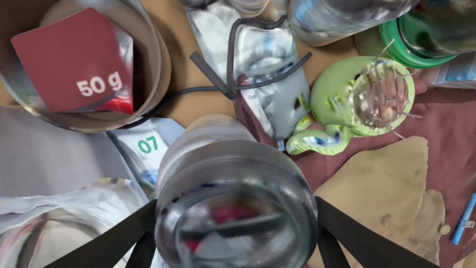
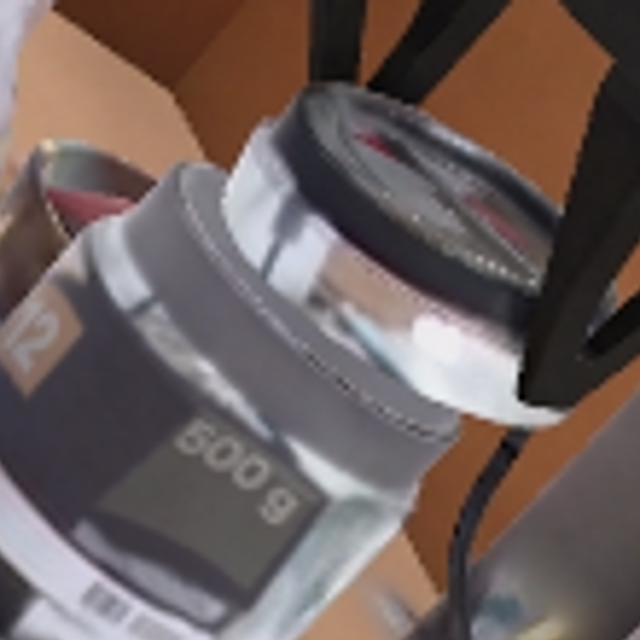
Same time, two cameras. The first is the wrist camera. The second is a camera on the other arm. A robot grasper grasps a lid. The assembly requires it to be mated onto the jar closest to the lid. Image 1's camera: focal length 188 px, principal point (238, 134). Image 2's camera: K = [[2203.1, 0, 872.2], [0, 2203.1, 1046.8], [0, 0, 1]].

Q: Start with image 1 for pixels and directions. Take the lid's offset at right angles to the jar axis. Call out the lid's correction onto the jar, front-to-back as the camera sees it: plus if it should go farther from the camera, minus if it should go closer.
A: +4 mm
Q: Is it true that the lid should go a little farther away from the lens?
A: Yes
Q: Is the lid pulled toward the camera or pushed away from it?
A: pulled
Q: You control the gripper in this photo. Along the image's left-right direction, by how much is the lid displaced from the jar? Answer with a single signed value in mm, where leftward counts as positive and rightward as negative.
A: -13 mm
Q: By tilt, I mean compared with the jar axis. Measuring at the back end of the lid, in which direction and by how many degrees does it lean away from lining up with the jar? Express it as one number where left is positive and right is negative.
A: +5°
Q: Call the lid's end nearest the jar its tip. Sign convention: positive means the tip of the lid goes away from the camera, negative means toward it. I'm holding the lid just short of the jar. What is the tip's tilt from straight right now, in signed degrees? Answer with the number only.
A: -12
